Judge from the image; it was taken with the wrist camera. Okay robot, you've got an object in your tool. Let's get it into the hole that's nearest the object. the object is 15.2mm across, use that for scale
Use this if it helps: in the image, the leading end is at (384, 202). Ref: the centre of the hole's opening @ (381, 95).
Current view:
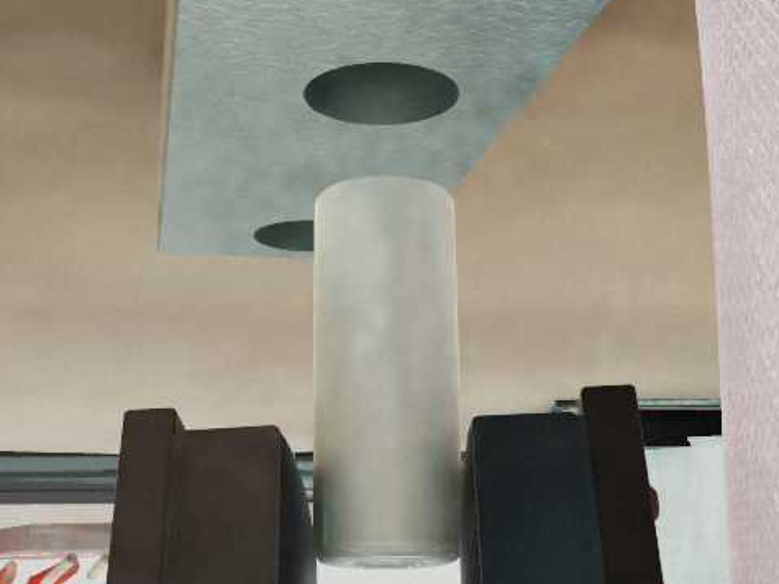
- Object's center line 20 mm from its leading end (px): (386, 379)
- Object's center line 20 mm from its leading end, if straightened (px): (386, 383)
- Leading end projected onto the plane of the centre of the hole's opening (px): (383, 89)
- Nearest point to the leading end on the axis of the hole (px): (382, 207)

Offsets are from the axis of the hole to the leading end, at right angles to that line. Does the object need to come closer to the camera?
No.

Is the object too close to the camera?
Yes.

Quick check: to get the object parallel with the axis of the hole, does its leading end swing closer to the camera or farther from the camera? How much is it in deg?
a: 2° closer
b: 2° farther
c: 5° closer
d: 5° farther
c

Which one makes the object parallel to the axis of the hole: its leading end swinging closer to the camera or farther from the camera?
Closer

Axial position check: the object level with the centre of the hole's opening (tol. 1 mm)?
No
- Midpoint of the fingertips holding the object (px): (383, 459)
